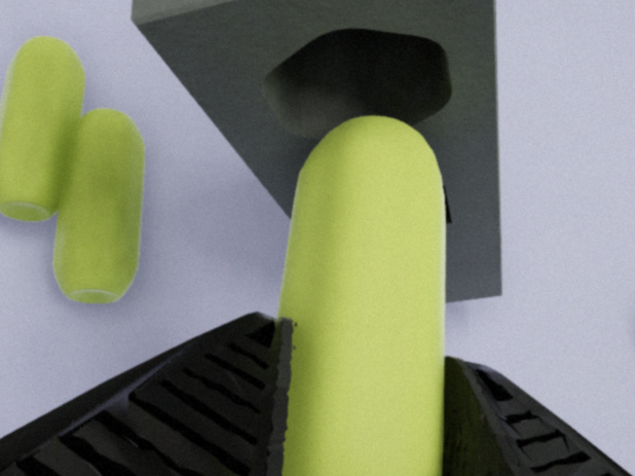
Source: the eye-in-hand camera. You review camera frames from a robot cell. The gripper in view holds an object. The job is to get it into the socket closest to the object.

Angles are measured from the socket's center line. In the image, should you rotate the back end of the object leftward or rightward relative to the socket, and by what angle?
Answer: Rightward, 9°
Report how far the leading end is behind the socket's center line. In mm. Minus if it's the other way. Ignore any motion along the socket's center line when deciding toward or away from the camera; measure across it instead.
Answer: 8.3
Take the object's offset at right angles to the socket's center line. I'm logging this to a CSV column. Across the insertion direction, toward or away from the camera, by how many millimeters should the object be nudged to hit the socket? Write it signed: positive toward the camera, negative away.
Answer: 8.3
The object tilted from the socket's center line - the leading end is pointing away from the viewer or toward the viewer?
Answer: Away
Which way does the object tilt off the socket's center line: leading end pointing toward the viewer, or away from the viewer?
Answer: Away
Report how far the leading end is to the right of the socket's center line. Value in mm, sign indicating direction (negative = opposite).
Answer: 1.6
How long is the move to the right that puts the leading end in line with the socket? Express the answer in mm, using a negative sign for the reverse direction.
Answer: -1.6
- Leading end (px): [375, 144]
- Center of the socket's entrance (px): [358, 93]
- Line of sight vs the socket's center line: 54 deg
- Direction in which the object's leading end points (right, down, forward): [0.10, -0.87, 0.49]
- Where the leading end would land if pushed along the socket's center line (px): [373, 125]
